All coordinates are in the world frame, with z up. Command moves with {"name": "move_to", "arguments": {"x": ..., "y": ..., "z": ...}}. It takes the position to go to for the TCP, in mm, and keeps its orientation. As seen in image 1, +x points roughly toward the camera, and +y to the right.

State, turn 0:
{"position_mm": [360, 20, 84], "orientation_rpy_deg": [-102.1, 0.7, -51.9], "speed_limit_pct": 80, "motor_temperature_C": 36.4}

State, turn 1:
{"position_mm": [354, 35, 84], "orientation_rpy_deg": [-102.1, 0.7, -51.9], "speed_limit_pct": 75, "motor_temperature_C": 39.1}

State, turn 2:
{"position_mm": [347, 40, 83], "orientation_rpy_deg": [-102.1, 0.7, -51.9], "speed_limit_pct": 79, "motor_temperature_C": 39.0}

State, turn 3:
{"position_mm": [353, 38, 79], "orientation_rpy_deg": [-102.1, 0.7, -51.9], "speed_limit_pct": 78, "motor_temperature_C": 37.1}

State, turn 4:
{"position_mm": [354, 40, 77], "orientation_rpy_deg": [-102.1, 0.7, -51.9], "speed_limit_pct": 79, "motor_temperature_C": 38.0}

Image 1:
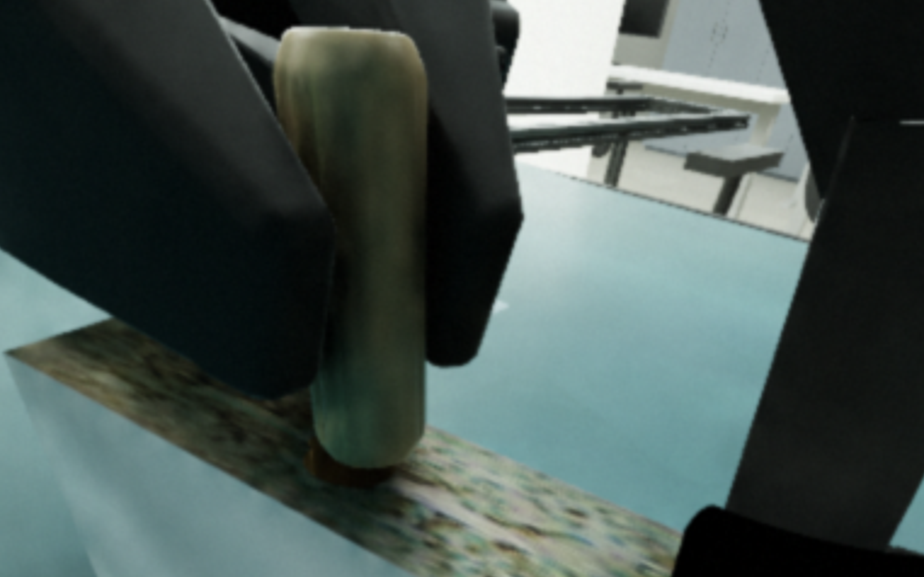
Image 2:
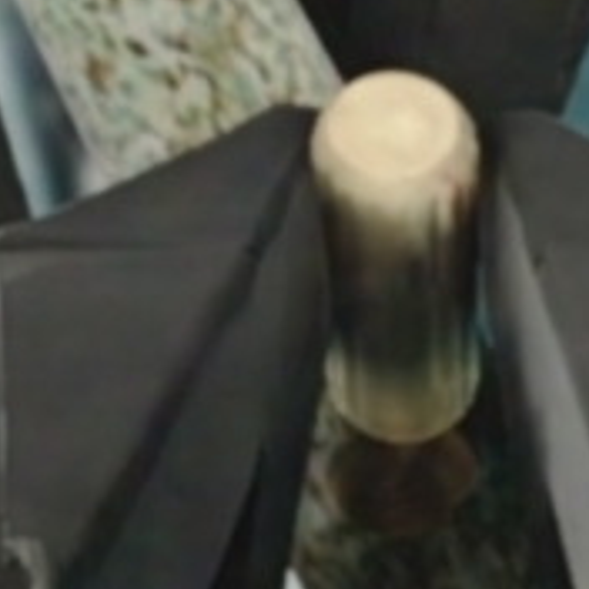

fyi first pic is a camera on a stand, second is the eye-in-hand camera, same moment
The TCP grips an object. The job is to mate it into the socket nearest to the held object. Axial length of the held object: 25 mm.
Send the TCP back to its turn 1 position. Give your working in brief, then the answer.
Now at [354, 40, 77]
Move by [0, -5, 7]
x: 354 + 0 = 354
y: 40 - 5 = 35
z: 77 + 7 = 84
So: {"name": "move_to", "arguments": {"x": 354, "y": 35, "z": 84}}
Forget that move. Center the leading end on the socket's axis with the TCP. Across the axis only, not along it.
{"name": "move_to", "arguments": {"x": 352, "y": 38, "z": 77}}
